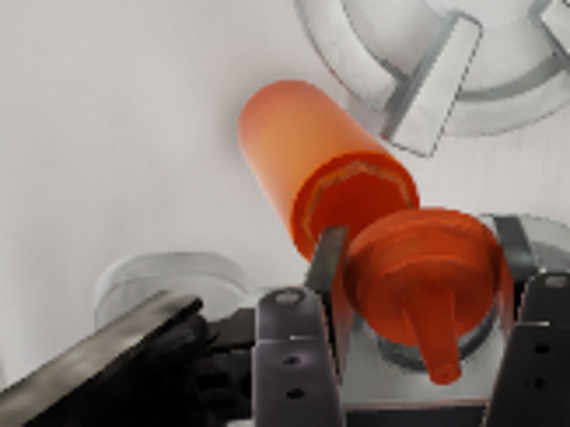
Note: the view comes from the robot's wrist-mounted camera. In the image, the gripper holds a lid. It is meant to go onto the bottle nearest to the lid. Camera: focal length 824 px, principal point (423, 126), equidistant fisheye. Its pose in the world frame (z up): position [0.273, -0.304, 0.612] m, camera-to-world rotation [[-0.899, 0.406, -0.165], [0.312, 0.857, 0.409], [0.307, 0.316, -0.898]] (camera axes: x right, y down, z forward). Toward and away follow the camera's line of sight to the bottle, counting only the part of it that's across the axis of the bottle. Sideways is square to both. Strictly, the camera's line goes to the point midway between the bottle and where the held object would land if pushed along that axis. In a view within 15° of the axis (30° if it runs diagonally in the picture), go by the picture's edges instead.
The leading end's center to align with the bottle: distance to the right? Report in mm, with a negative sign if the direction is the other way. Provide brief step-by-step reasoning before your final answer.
Leading end at (422, 265), bottle at (361, 220)
Gap along the axis ≈ 30.9 mm
Pushed straight on, it lands at (384, 207)
Its miss has a component of 26.5 px to the right
Scale that way ≈ 3.99 px/mm
Offset = 26.5 / 3.99 = 6.6 mm
=> -6.6
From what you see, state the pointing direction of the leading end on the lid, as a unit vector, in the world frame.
[-0.29, -0.21, -0.93]
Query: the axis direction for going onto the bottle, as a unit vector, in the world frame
[0.00, 0.00, -1.00]
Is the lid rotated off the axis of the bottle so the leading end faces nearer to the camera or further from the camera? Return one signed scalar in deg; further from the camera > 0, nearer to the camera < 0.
-10
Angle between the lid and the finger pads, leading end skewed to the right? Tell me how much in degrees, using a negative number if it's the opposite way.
-4
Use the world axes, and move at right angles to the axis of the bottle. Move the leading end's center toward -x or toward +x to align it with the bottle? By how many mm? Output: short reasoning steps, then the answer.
Move to the right ≈ -6.6 mm, along [-0.99, -0.13, 0.00]
Move further from the camera ≈ -0.3 mm, along [-0.13, 0.99, 0.00]
x: -6.6 × -0.99 + -0.3 × -0.13 = 6.6 mm
=> +x, 6.6 mm
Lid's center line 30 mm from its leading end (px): (436, 375)
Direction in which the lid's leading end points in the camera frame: [-0.09, -0.59, 0.80]
